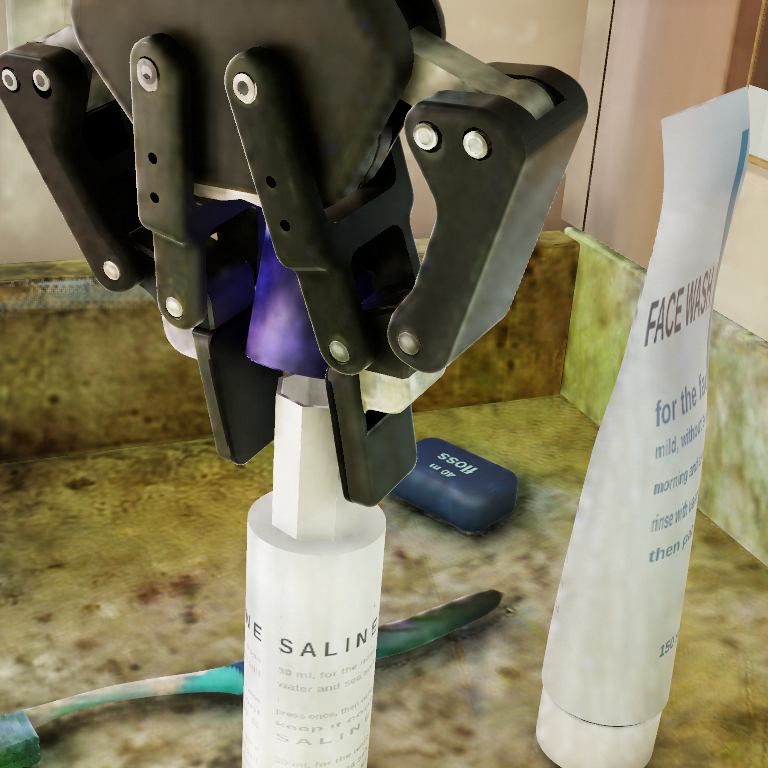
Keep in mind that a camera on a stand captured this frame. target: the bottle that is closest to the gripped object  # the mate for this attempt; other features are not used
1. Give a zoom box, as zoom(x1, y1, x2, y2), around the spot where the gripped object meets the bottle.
zoom(220, 270, 450, 500)
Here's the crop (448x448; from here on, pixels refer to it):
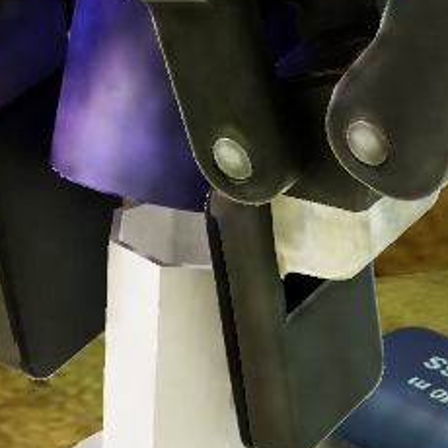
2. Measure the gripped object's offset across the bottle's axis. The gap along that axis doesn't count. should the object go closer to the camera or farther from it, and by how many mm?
farther from the camera, 2 mm
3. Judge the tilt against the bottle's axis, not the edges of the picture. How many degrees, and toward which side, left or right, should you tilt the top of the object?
6 degrees, left
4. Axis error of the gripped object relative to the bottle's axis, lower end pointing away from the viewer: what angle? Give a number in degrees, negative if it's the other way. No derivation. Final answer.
-14
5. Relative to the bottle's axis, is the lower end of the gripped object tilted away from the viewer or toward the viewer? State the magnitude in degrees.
Toward, 14°
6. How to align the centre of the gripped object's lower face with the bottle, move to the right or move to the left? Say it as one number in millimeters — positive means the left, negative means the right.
-1
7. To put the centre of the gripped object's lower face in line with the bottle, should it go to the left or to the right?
Right
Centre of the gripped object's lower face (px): [193, 186]
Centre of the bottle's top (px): [201, 229]
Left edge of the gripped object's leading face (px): [48, 163]
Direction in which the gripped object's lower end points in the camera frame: [-0.17, 0.97, 0.18]
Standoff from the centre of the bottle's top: 7 mm
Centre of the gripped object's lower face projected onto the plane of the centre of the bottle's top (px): [190, 235]
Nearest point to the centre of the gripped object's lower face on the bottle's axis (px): [203, 180]
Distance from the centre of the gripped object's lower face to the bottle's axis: 2 mm
